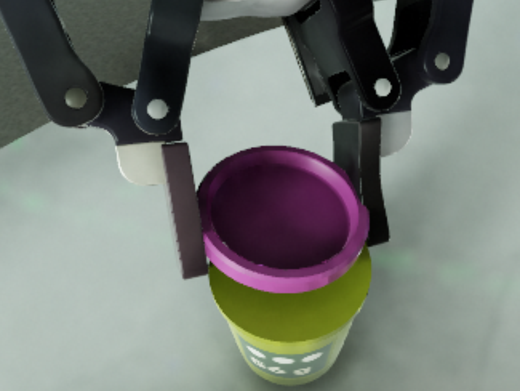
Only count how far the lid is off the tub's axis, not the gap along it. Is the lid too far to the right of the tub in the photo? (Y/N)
N
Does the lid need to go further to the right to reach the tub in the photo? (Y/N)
Y
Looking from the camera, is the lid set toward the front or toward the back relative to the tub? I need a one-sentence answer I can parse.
It is set toward the back.
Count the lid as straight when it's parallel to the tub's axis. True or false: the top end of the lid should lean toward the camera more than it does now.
True
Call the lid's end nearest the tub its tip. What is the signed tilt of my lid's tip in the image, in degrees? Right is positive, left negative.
-9.4°
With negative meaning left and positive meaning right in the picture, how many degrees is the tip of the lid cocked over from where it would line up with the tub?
-9.4°
